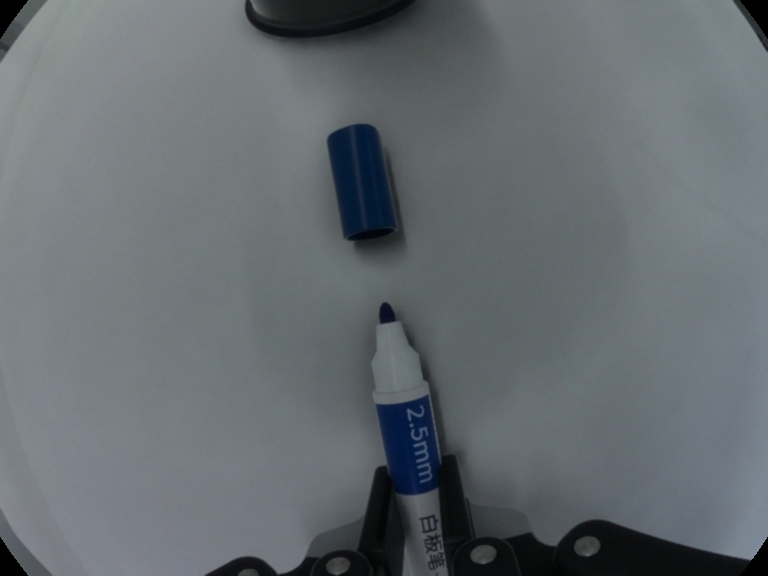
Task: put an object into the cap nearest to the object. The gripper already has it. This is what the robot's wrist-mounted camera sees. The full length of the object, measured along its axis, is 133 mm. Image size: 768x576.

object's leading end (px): [384, 302]
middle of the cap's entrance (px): [371, 234]
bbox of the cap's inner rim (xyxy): [347, 228, 394, 240]
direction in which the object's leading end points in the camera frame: [-0.18, -0.97, 0.15]
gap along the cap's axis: 20 mm
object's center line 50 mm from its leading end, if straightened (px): [413, 460]
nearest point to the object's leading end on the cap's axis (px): [383, 302]
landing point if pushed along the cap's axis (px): [371, 233]
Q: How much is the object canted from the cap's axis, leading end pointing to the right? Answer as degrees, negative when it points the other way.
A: 0
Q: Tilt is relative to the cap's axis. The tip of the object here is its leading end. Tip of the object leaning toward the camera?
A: No
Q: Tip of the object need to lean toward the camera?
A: Yes
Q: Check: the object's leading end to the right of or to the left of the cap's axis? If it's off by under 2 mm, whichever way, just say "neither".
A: neither
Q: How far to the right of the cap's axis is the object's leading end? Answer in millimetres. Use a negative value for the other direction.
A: 0
